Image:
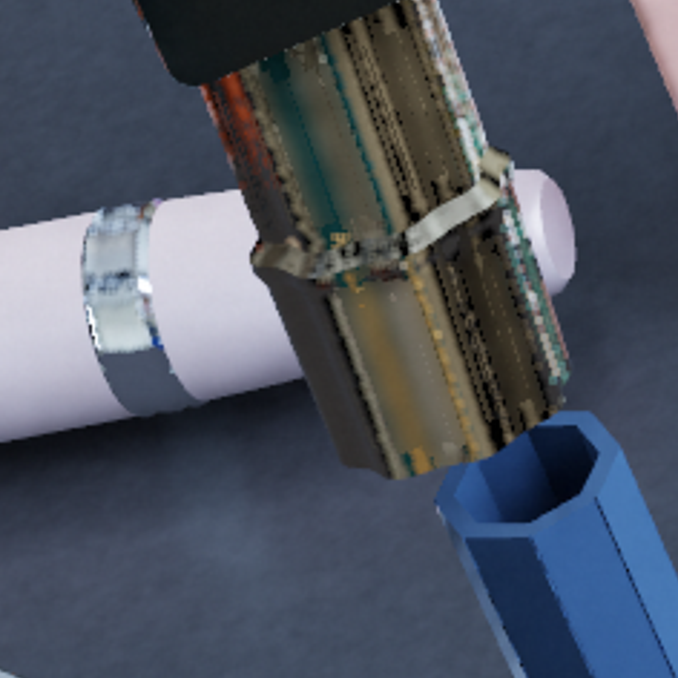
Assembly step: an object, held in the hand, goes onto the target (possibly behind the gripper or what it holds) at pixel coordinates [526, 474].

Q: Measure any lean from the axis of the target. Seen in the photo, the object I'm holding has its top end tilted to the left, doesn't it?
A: No

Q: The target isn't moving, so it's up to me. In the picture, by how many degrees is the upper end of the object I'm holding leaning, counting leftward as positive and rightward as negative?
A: -4°

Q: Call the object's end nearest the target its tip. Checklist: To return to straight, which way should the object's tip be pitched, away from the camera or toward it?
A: The tip should be pitched 12° away from the camera.

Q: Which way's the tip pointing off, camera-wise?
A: Toward the camera.

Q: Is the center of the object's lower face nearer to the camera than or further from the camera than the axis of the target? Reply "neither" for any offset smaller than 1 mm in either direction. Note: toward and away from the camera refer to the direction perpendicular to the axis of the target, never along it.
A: nearer

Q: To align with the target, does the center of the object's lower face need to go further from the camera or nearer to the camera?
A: further
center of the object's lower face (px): (456, 414)
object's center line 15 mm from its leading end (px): (384, 220)
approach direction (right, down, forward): [0.31, 0.73, 0.61]
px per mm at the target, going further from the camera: 8.8
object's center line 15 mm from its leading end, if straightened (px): (380, 247)
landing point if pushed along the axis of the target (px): (503, 519)
